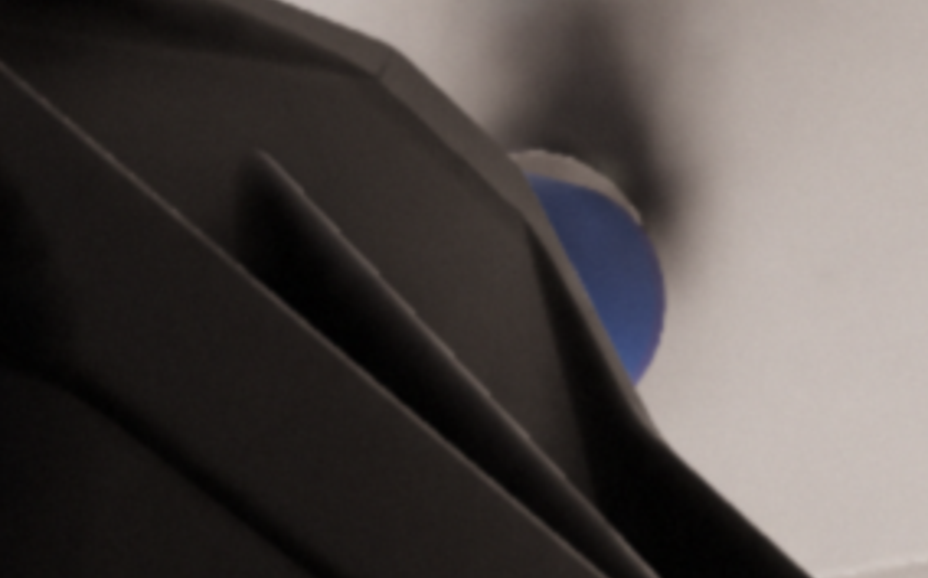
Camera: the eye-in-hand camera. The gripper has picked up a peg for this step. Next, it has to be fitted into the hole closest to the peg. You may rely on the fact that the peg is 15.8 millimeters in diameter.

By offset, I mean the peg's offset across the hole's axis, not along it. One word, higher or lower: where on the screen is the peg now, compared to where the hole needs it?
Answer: lower

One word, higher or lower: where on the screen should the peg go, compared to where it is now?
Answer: higher

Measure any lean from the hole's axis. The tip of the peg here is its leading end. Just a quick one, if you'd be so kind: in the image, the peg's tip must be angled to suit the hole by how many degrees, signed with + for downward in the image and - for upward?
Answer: -15°

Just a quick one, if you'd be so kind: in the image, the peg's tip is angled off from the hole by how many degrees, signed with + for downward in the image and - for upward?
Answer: +15°

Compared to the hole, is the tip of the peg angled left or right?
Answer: Right.

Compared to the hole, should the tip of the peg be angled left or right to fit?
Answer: Left.

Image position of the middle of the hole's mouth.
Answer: (533, 274)

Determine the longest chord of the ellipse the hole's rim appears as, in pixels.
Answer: 247 px

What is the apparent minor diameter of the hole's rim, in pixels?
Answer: 232 px

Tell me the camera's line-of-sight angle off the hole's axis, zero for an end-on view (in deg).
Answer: 18°

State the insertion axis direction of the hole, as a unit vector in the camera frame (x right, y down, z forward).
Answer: [0.28, -0.10, 0.95]

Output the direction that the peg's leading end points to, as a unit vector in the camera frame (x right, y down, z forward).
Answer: [0.46, 0.16, 0.87]

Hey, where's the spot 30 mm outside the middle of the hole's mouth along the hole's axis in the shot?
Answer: (403, 385)

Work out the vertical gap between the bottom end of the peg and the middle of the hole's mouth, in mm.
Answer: 5.3 mm

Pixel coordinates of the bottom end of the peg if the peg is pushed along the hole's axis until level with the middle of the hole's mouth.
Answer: (572, 286)
